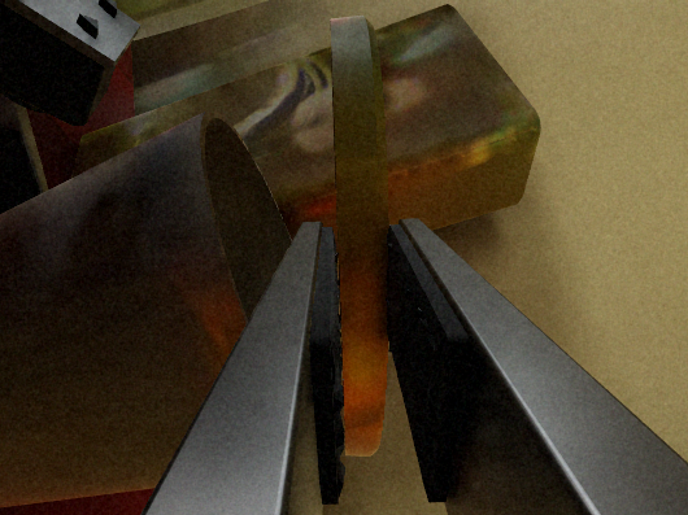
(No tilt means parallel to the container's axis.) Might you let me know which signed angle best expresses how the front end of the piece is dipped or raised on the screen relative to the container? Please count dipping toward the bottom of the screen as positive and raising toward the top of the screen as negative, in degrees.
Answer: -15°
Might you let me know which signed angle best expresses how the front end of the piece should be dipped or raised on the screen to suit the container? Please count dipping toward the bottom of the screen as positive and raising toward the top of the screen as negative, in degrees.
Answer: +15°
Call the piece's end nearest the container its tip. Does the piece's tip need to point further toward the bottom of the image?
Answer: Yes
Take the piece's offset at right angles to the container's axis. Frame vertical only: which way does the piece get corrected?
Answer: Toward the bottom
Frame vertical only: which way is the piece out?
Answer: Toward the top
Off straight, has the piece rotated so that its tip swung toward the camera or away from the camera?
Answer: Toward the camera
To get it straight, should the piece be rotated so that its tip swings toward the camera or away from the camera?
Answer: Away from the camera
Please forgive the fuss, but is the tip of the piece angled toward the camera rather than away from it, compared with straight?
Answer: Yes
